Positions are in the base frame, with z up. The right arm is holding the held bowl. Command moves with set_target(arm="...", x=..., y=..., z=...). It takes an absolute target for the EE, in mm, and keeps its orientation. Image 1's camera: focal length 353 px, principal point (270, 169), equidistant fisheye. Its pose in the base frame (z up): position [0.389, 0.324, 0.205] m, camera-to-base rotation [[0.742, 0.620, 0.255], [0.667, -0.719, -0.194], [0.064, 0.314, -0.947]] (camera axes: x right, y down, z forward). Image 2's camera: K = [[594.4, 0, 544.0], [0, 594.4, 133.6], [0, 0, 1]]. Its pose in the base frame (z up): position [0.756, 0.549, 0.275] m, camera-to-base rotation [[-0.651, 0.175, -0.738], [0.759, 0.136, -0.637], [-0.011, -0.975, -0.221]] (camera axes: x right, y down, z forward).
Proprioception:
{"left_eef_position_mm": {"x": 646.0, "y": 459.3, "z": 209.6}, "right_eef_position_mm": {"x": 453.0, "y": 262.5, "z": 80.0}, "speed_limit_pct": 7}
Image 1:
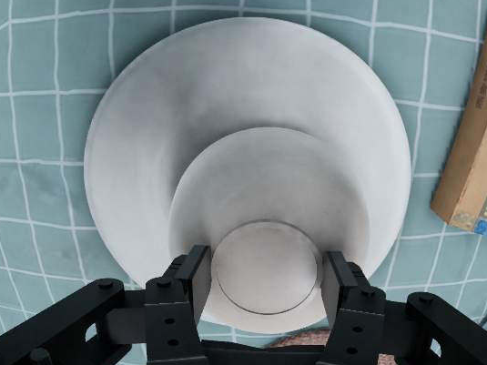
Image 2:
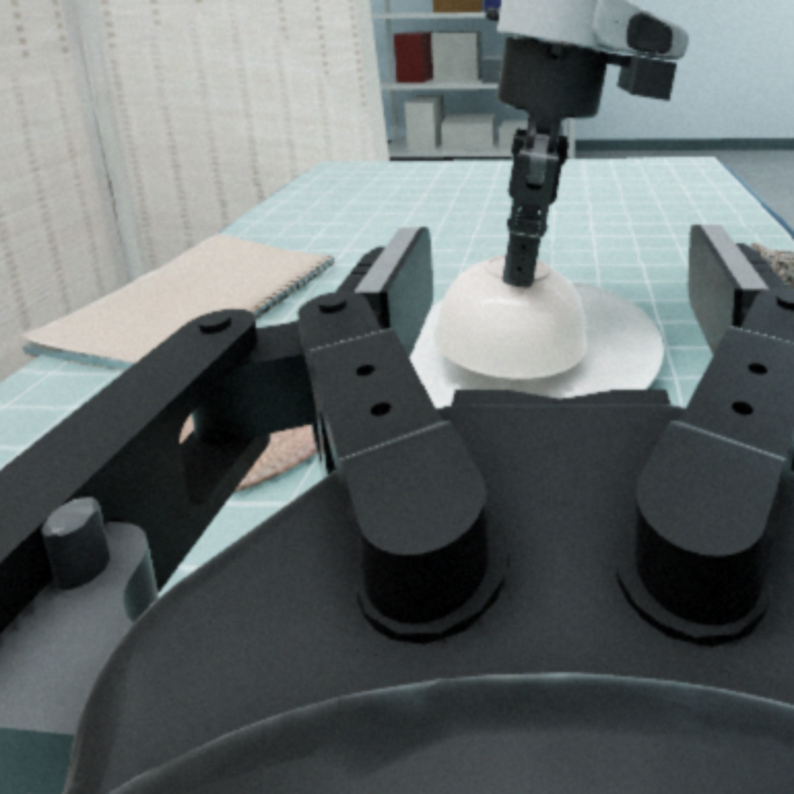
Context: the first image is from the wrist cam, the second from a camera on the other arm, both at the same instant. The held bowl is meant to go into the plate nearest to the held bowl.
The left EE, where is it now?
{"x": 646.0, "y": 459.3, "z": 209.6}
